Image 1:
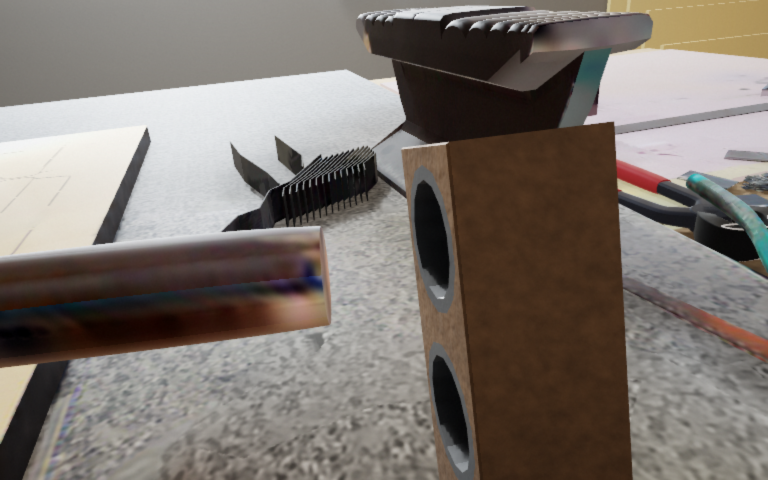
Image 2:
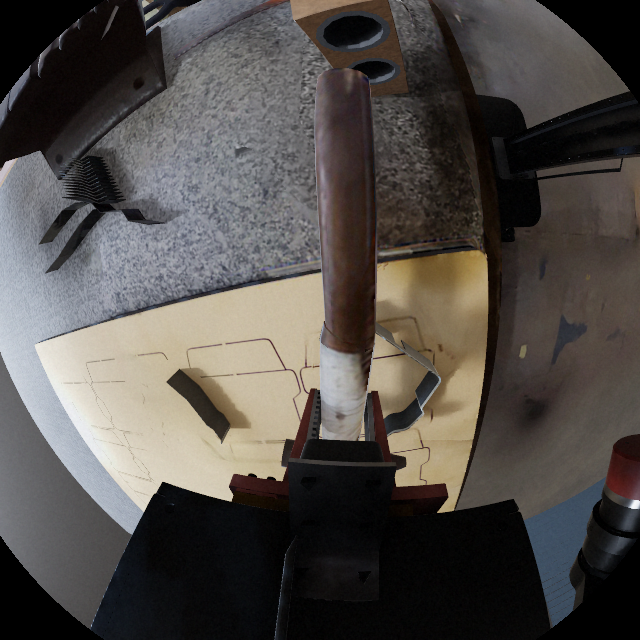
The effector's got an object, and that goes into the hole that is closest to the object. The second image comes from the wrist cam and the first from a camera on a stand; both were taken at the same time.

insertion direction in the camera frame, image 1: [0.97, -0.15, 0.17]
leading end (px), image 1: (327, 275)
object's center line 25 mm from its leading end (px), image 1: (229, 285)
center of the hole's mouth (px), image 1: (430, 239)
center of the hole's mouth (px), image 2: (353, 33)
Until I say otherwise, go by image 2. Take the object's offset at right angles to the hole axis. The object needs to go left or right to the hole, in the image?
Right
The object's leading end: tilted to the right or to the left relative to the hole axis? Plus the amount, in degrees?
6 degrees right
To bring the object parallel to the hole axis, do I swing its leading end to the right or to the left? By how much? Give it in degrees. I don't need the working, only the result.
6 degrees left
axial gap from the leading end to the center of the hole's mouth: 25.2 mm
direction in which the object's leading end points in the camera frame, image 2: [-0.01, -0.94, -0.34]
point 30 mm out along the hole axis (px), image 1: (306, 259)
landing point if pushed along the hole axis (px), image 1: (421, 260)
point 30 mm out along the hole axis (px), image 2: (363, 76)
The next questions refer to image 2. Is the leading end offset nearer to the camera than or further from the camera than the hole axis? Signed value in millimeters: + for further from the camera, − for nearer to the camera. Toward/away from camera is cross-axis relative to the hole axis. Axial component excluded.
8.8
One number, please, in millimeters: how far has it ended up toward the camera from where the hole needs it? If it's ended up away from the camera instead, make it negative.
-8.8 mm
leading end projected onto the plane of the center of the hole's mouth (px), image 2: (336, 45)
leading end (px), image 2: (343, 80)
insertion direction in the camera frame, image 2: [-0.12, -0.94, -0.33]
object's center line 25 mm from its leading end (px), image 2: (344, 121)
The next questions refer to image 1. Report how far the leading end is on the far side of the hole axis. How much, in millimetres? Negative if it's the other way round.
12.3
